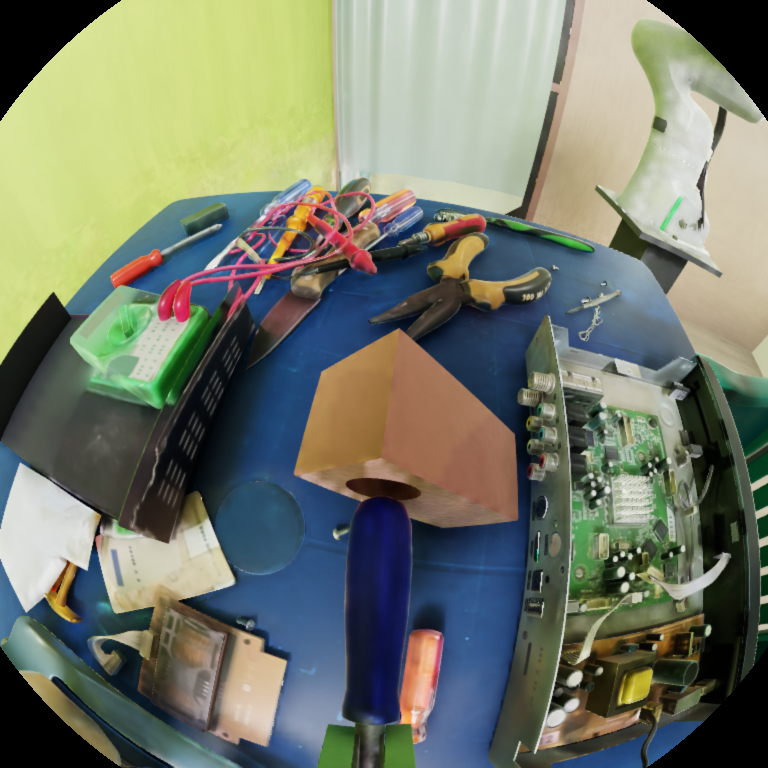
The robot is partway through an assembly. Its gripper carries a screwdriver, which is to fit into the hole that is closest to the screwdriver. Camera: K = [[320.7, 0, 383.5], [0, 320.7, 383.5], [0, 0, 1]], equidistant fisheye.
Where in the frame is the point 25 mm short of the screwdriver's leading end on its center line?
(378, 575)

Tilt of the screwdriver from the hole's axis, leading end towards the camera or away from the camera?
away

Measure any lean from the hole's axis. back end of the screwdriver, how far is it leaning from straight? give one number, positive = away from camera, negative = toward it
-8°

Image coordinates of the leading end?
(382, 499)

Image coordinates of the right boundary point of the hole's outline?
(420, 494)

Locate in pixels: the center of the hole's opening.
(383, 490)

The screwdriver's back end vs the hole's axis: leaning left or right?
right

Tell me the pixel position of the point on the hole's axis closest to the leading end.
(382, 497)

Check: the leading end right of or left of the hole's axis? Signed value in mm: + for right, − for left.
0.2

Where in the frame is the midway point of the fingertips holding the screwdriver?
(367, 758)

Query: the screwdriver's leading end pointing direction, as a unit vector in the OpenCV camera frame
[0.04, -0.74, 0.68]

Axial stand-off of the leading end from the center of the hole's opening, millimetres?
2.4 mm

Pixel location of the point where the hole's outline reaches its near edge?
(384, 479)
